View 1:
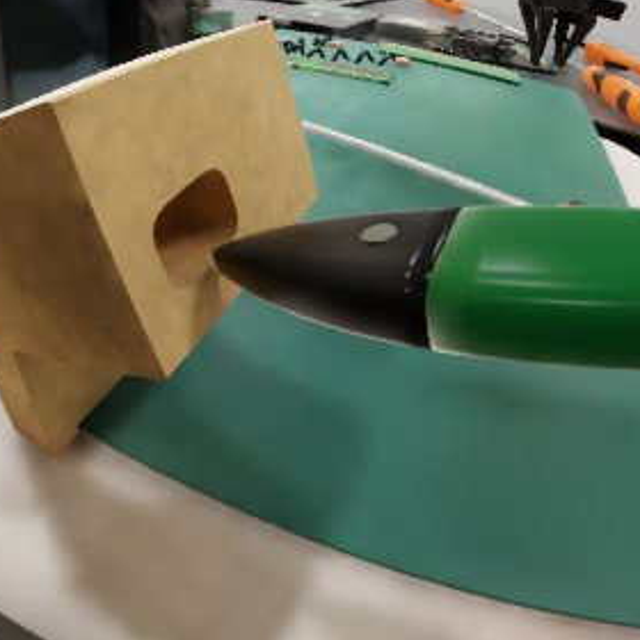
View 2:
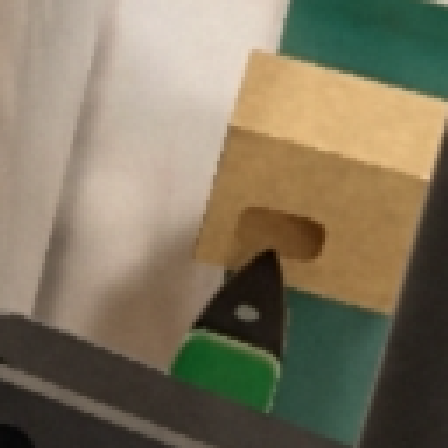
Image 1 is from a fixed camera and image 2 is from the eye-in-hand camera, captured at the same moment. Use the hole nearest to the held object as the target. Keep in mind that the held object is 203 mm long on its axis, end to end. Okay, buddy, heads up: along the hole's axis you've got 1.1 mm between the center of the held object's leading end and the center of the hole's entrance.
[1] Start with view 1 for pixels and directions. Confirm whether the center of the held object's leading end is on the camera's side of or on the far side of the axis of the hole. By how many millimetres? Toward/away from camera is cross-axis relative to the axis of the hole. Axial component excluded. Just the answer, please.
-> 2.0 mm to the far side
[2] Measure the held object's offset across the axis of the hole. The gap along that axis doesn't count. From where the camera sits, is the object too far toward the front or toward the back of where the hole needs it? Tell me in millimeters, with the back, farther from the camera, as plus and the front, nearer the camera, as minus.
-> +2.0 mm
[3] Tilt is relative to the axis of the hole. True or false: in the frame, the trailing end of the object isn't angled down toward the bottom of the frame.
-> False
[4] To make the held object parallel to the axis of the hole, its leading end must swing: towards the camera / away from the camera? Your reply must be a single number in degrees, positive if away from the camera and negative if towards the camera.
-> -6
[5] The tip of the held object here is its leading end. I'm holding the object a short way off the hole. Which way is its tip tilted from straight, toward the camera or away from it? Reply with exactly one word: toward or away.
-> away
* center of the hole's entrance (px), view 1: (200, 226)
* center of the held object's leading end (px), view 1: (214, 258)
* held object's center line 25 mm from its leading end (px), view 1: (358, 268)
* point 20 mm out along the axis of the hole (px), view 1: (317, 219)
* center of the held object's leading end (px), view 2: (271, 253)
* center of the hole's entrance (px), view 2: (280, 234)
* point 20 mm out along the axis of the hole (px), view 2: (272, 287)
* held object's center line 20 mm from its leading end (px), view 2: (252, 304)
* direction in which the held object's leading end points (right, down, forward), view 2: [0.27, -0.49, 0.83]
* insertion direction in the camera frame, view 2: [0.15, -0.52, 0.84]
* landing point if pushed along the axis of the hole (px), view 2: (272, 250)
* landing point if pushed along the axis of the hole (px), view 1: (209, 258)
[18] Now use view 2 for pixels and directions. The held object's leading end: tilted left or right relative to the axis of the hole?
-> right
